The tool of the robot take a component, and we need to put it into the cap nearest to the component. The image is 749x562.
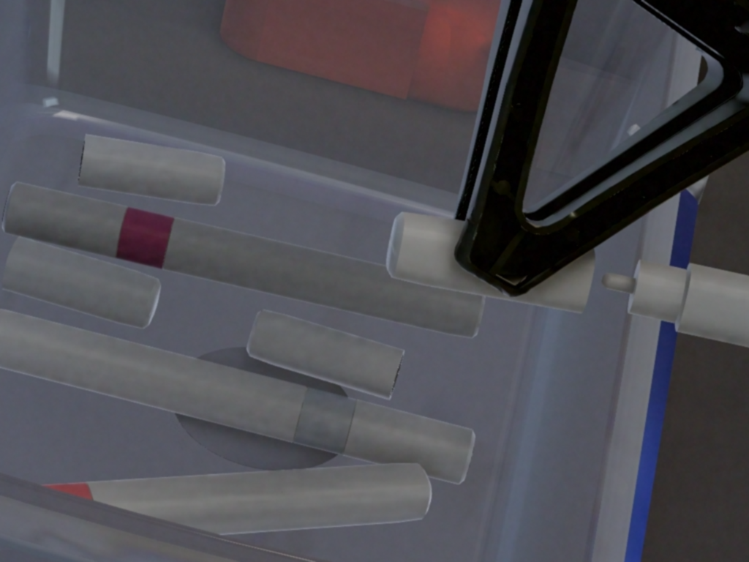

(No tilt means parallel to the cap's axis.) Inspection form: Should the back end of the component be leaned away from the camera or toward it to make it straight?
The back end should be leaned 6° away from the camera.
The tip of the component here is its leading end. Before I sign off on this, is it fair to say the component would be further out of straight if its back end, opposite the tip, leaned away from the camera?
No
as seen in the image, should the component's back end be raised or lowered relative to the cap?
it should be raised.
